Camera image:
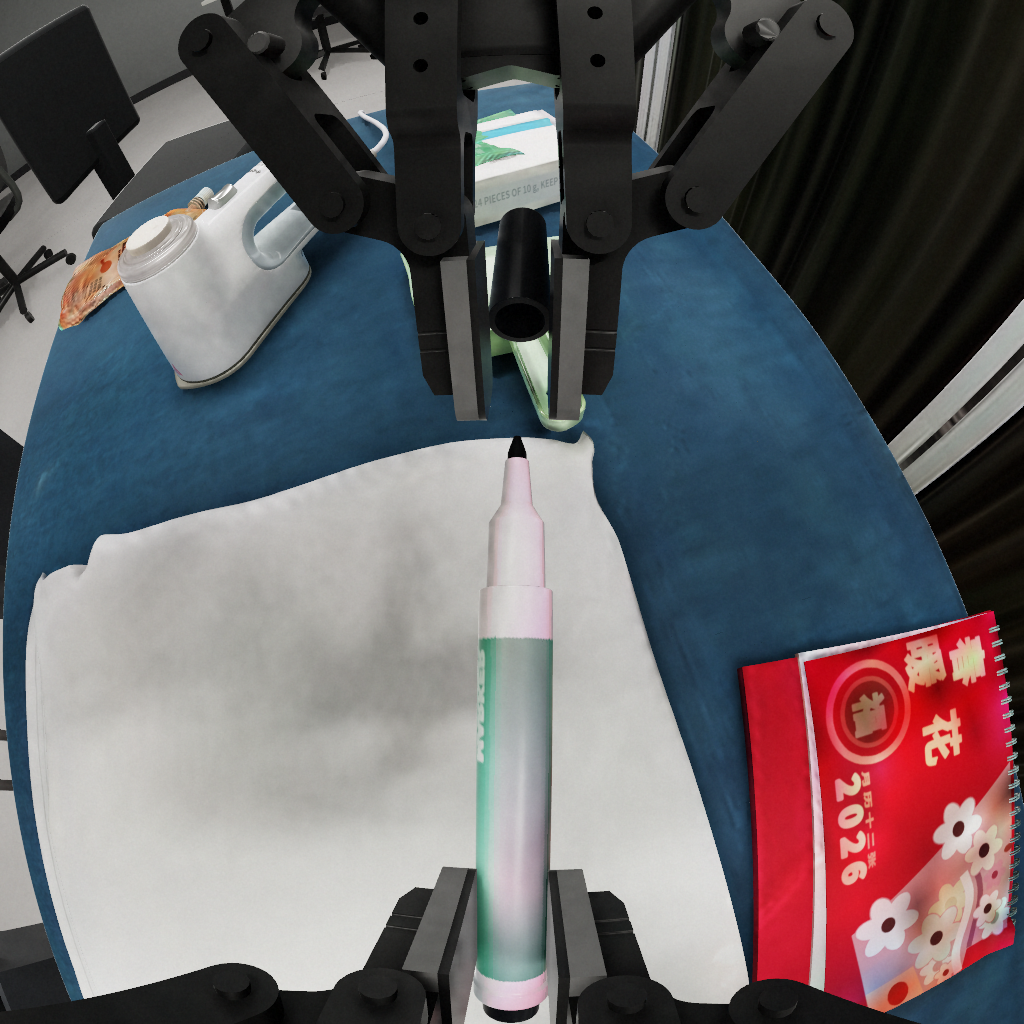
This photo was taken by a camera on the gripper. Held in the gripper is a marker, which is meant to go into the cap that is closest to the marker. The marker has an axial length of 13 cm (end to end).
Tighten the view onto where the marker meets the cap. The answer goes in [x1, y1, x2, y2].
[340, 220, 660, 540]
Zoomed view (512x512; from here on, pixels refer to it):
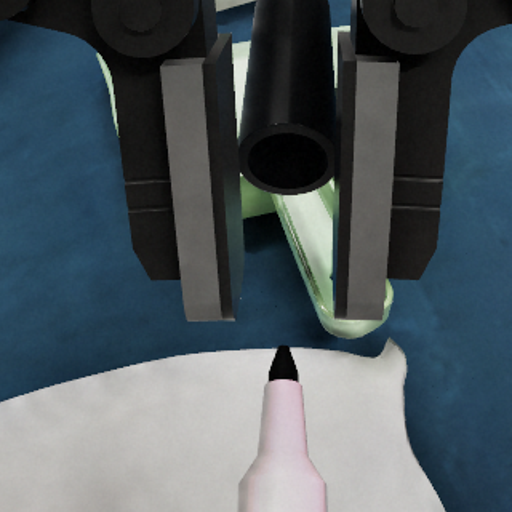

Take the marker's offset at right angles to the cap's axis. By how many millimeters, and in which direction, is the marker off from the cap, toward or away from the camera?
5.2 mm away from the camera

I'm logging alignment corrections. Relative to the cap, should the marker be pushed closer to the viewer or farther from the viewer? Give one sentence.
It should be pushed closer to the viewer.

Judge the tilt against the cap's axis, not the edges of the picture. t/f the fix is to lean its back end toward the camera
true

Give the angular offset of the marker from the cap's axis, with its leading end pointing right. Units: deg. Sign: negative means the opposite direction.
-1

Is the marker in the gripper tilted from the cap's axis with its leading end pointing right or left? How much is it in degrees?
Left, 1°
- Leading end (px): (283, 347)
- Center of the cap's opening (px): (287, 161)
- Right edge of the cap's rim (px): (328, 163)
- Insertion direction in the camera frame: [0.03, -0.91, 0.41]
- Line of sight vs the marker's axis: 64°
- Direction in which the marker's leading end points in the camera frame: [0.01, -0.95, 0.30]
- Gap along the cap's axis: 31.1 mm
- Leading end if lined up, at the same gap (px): (282, 326)
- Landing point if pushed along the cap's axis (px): (288, 184)
